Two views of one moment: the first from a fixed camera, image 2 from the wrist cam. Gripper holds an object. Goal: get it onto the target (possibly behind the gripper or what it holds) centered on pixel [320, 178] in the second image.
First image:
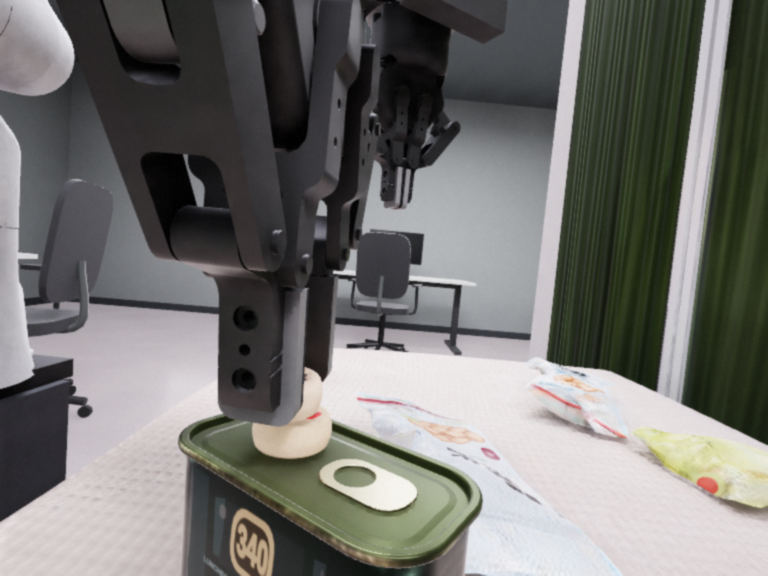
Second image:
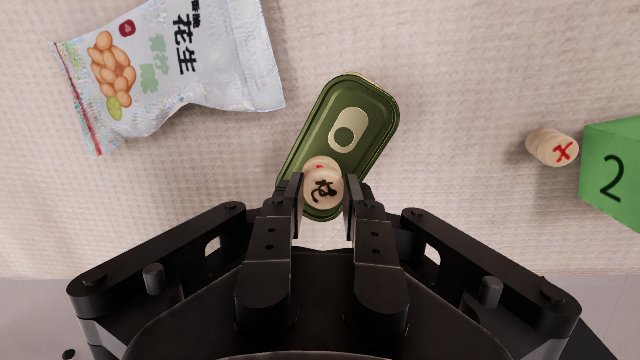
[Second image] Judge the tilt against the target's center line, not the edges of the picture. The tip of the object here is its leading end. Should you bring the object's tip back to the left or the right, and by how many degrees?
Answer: The right, 6°
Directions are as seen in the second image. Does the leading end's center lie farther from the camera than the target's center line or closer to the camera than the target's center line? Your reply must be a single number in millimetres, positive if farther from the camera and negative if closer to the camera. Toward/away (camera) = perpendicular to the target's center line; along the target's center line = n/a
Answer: 2.6
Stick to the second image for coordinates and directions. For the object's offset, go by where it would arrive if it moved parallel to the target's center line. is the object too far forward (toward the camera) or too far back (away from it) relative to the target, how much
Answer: too far back, 2.6 mm
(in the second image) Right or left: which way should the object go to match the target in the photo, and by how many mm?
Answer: Left, 3.0 mm
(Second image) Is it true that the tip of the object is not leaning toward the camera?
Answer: Yes
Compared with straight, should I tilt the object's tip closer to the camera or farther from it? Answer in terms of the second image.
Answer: Closer to the camera.
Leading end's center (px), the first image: x=281, y=406
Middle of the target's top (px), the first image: x=293, y=412
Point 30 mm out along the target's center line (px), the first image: x=301, y=319
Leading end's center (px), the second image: x=323, y=185
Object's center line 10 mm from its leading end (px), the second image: x=323, y=191
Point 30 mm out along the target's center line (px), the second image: x=313, y=200
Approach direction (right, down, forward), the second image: [0.13, -0.38, 0.92]
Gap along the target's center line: 2.0 mm
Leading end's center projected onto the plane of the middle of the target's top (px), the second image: x=323, y=183
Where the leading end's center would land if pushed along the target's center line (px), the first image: x=281, y=413
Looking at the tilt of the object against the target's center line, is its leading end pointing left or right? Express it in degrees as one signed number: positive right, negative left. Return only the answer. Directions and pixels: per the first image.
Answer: 1
